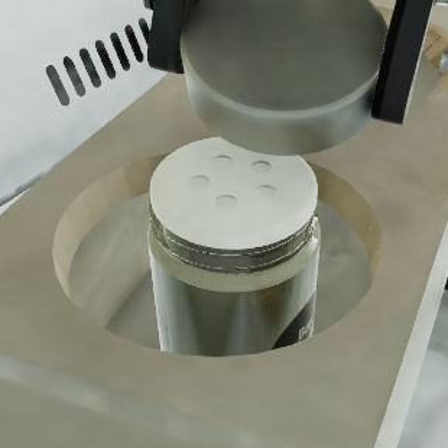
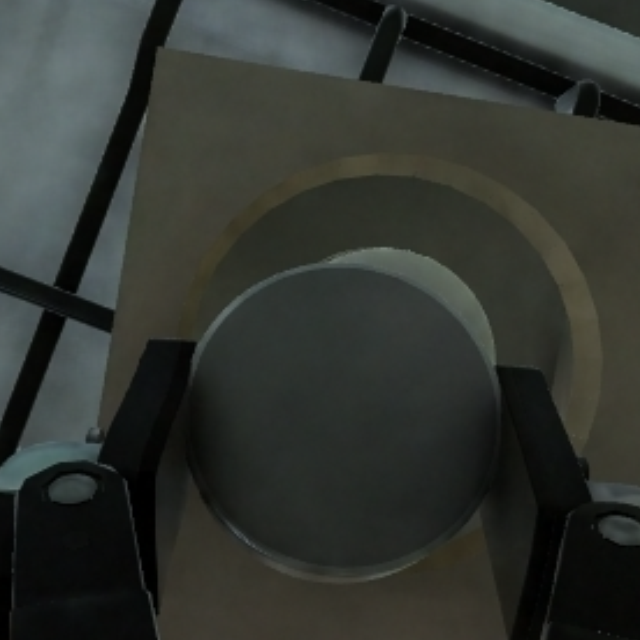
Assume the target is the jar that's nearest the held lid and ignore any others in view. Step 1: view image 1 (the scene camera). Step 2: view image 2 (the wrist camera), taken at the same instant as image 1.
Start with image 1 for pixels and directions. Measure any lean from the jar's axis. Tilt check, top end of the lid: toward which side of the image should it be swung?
Right
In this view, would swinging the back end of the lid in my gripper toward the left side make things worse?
Yes
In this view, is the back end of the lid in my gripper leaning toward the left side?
Yes
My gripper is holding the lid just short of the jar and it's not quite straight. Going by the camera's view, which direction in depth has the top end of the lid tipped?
Toward the camera
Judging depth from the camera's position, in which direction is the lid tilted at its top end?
Toward the camera's position
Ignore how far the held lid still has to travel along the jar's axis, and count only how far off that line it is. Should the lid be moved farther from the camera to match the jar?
No
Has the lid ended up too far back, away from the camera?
Yes
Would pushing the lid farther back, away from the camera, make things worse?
Yes
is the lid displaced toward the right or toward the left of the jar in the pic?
toward the right
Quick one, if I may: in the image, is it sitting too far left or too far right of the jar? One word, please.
right
